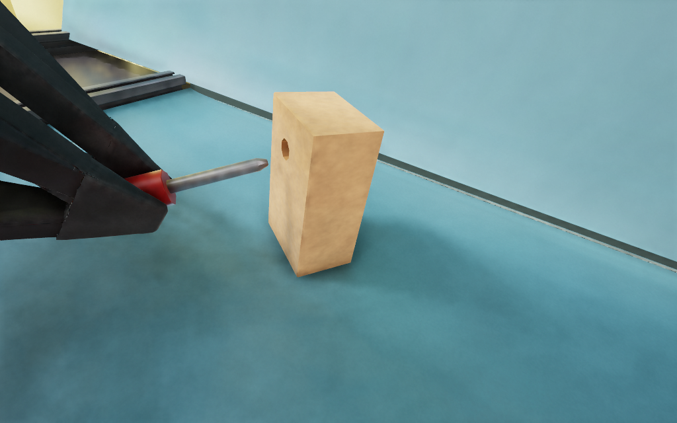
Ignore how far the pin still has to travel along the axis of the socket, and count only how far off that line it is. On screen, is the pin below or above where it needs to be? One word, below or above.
below

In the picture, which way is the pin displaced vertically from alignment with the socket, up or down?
Down

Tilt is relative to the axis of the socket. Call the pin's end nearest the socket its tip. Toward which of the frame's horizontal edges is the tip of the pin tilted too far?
Toward the top edge

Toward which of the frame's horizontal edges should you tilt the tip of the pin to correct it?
Toward the bottom edge

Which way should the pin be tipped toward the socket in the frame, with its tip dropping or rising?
dropping

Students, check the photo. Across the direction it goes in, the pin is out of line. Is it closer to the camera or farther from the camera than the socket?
Farther

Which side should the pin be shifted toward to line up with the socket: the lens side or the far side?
the lens side

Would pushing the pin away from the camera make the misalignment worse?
Yes

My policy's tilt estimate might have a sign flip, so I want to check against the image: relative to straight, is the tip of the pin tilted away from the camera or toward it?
The tip is tilted toward the camera.
